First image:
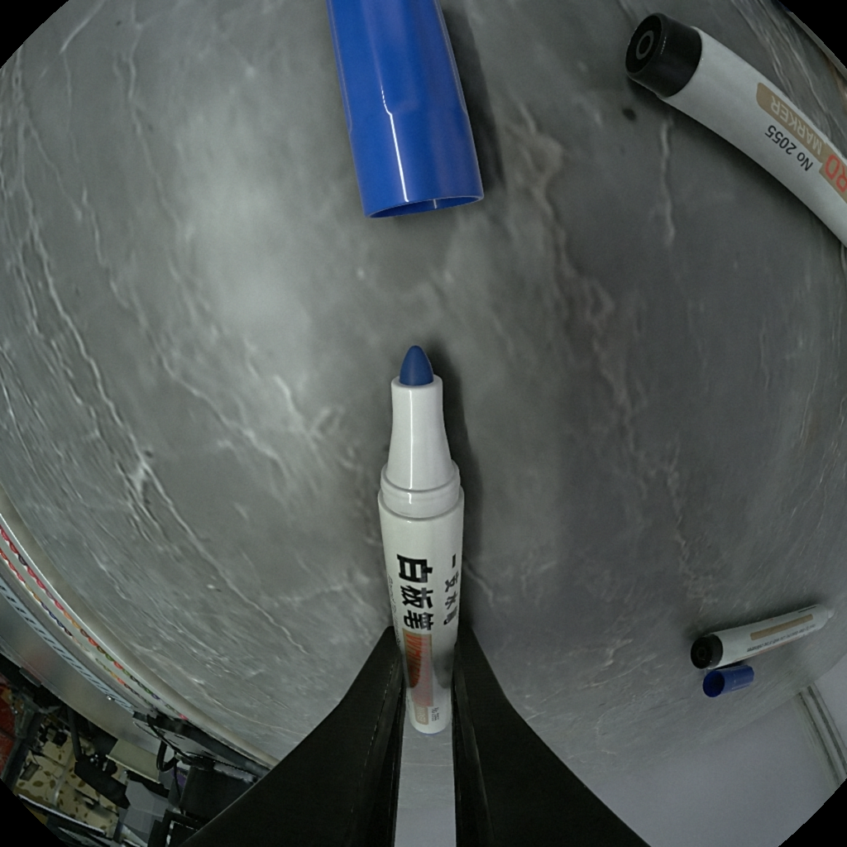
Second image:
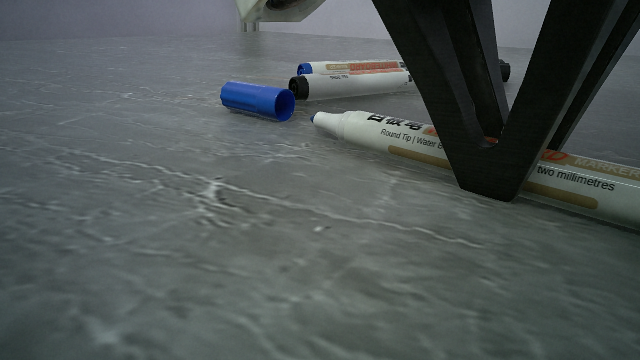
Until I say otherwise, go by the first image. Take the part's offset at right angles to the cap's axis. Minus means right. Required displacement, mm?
-4 mm
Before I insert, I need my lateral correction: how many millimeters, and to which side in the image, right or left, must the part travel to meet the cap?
4 mm, right
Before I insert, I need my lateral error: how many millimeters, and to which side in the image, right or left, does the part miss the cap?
4 mm, left
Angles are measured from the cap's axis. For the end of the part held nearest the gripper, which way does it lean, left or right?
left
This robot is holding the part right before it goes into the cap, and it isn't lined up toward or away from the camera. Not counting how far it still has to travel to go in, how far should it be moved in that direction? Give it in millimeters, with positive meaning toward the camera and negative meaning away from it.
+2 mm
